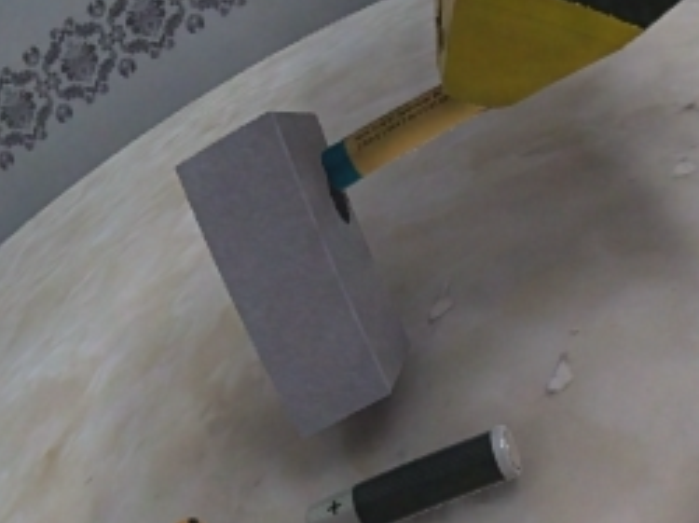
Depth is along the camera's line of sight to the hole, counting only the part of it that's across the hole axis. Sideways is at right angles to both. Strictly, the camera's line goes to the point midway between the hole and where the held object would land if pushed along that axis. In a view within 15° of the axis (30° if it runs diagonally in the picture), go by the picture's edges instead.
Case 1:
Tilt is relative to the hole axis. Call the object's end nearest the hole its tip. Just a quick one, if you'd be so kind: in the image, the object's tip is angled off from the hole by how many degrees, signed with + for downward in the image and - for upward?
+5°
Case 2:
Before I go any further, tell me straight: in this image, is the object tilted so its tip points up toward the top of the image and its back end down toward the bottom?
No
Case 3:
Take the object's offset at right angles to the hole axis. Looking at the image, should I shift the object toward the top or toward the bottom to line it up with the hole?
Shift it toward the bottom of the image.
